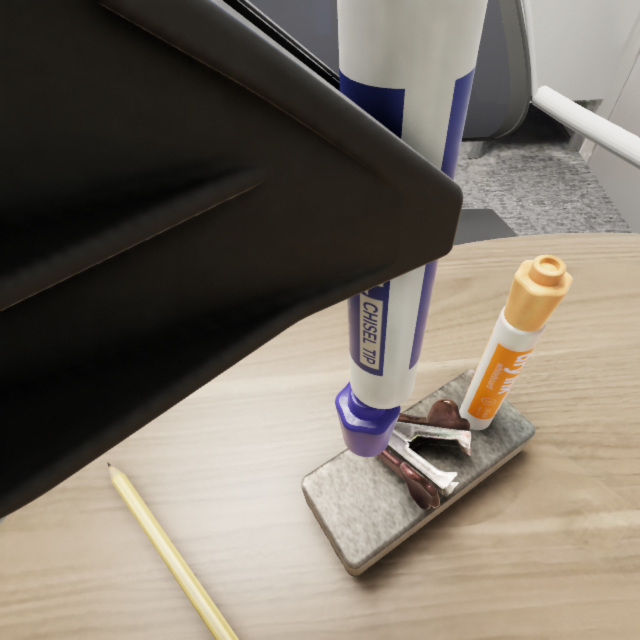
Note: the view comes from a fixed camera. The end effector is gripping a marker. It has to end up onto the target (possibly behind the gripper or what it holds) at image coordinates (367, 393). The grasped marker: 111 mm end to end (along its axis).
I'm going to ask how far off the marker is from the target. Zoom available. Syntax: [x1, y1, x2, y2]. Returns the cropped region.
[300, 300, 450, 450]
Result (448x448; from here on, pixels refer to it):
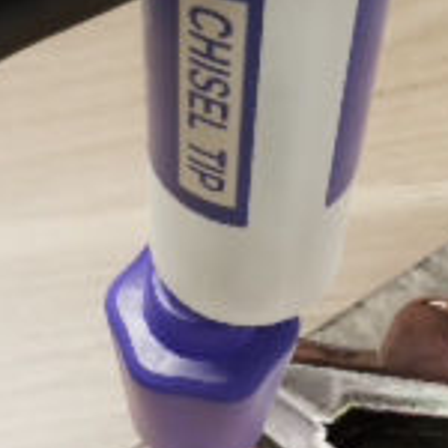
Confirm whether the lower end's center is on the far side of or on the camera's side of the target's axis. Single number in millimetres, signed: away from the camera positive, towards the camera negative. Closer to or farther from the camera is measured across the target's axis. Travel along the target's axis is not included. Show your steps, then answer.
Lower end at (244, 241), target at (203, 277)
Gap along the axis ≈ 4.7 mm
Pushed straight on, it lands at (242, 266)
Its miss has a component of 14.6 px away from the camera
Scale that way ≈ 9.22 px/mm
Offset = 14.6 / 9.22 = 1.6 mm
=> 1.6
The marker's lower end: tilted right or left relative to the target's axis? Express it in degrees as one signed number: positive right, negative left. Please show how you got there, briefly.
Lower end at (244, 241)
30 mm back along its center line: (260, 29)
If it were straight, that would be at (263, 34)
The difference has a component of 2.9 px left
At about 13.59 px/mm, that's 2.9 / 13.59 = 0.2 mm
Its top leans asin(0.2 / 30) = 0° that way
=> 0
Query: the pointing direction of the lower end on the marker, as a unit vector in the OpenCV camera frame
[0.07, 0.64, 0.77]
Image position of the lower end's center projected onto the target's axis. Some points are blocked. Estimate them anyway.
(204, 253)
